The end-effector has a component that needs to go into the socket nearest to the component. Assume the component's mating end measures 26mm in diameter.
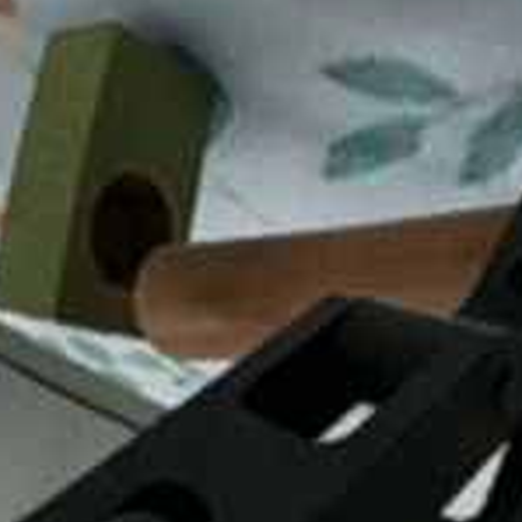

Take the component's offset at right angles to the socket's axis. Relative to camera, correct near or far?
Far
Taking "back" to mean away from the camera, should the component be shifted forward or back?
back
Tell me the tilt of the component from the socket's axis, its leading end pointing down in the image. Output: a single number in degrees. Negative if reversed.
7
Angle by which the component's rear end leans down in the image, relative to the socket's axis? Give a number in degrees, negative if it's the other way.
-7
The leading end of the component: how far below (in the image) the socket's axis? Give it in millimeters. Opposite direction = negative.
16
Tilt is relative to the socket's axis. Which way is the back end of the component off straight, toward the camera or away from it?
Toward the camera, by 5°.
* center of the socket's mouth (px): [133, 232]
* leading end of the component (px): [171, 302]
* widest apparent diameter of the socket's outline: 120 px
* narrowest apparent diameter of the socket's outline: 81 px
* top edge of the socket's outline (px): [137, 172]
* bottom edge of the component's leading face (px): [174, 358]
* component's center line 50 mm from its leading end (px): [351, 289]
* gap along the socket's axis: 18 mm
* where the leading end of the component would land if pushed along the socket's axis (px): [115, 295]
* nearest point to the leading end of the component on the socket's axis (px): [188, 234]
